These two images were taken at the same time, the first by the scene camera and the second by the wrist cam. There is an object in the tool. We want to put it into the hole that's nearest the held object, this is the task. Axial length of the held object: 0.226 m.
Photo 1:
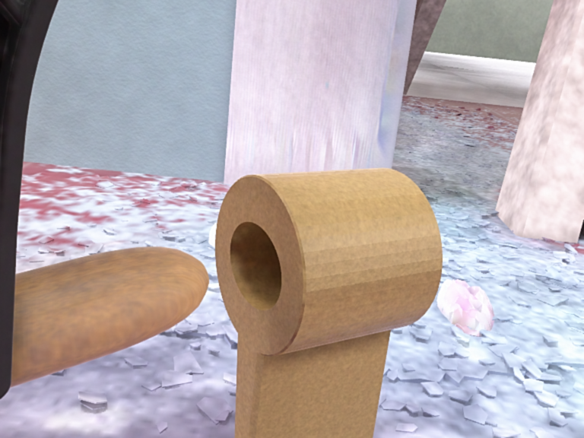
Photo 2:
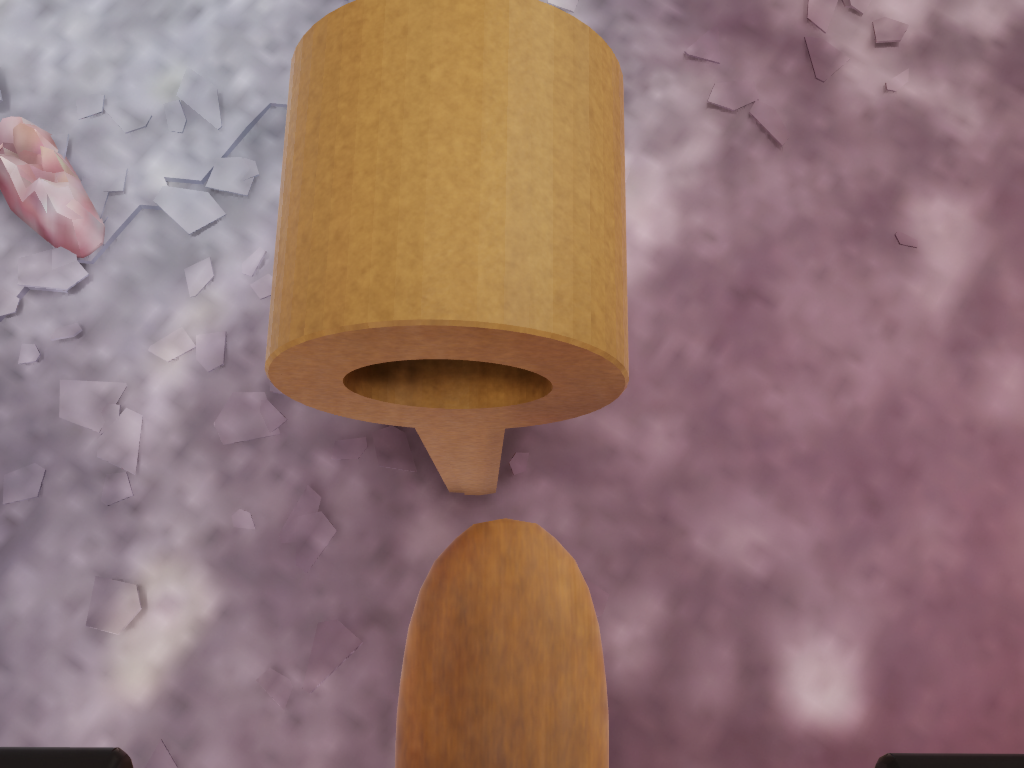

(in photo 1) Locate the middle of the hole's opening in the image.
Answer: [254, 265]
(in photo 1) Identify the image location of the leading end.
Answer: [204, 272]
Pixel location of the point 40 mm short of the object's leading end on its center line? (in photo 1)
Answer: [51, 317]
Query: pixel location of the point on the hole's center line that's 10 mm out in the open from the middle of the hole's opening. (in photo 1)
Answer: [223, 269]
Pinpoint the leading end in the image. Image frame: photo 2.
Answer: [506, 518]
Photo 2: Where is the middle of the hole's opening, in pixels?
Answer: [448, 385]
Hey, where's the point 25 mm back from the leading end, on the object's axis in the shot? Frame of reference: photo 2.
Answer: [504, 701]
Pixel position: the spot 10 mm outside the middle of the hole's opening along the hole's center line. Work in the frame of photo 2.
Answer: [446, 450]
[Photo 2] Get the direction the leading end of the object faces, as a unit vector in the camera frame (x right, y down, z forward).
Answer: [0.01, -0.99, 0.14]
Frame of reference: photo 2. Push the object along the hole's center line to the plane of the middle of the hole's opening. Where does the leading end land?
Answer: [508, 379]
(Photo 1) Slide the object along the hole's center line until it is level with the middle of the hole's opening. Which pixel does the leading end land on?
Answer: [270, 263]
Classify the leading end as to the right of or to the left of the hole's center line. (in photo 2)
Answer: right
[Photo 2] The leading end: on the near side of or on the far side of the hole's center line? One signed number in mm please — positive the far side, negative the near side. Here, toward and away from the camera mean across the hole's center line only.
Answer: -4.1
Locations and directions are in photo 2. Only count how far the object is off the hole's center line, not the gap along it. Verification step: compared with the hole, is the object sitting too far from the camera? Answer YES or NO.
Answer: NO
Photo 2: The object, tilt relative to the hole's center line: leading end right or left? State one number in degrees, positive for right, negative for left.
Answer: -1
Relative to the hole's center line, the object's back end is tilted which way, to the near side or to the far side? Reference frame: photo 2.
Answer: far side
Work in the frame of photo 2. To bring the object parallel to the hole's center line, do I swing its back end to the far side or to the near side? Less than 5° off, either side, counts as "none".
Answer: near side
